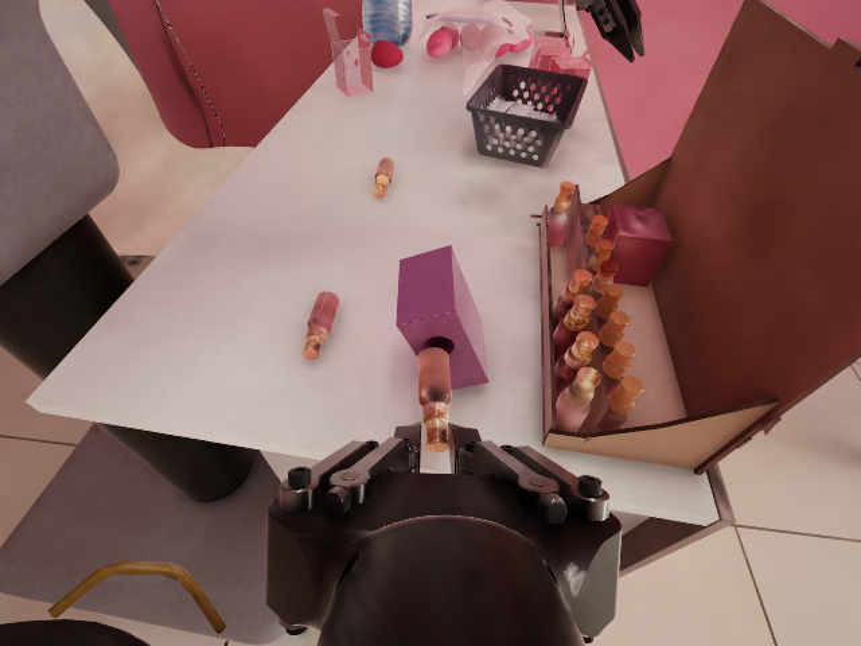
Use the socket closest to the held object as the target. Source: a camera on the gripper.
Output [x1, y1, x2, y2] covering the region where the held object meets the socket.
[370, 310, 540, 480]
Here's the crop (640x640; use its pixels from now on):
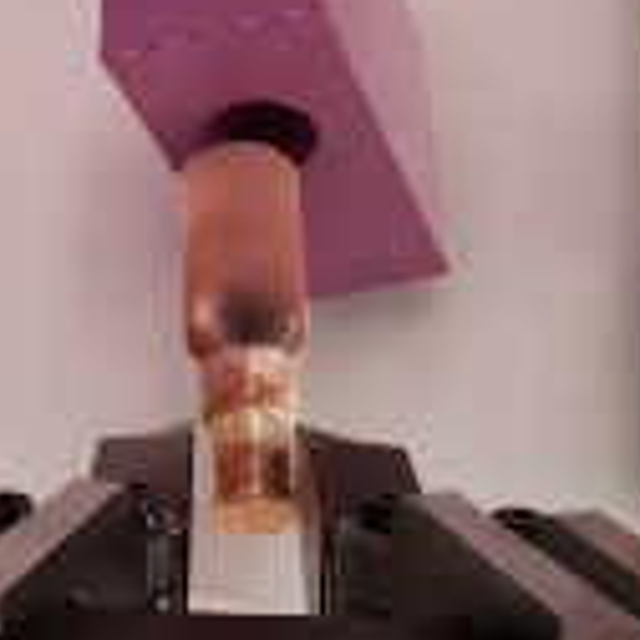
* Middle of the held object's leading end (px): (238, 170)
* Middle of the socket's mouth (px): (258, 139)
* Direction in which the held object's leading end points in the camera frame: [-0.03, -0.77, 0.64]
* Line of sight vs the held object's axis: 55°
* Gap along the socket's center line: 5.0 mm
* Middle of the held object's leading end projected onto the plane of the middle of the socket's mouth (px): (238, 146)
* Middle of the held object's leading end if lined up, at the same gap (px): (259, 164)
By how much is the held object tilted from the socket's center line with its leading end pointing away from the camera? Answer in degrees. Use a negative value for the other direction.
-1
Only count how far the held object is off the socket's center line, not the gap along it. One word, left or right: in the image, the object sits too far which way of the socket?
left
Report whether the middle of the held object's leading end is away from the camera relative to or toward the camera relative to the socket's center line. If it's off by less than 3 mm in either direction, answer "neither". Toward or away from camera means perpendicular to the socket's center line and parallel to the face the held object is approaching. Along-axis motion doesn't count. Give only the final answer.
neither
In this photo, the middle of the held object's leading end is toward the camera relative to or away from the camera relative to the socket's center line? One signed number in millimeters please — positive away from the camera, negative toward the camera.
+1.7
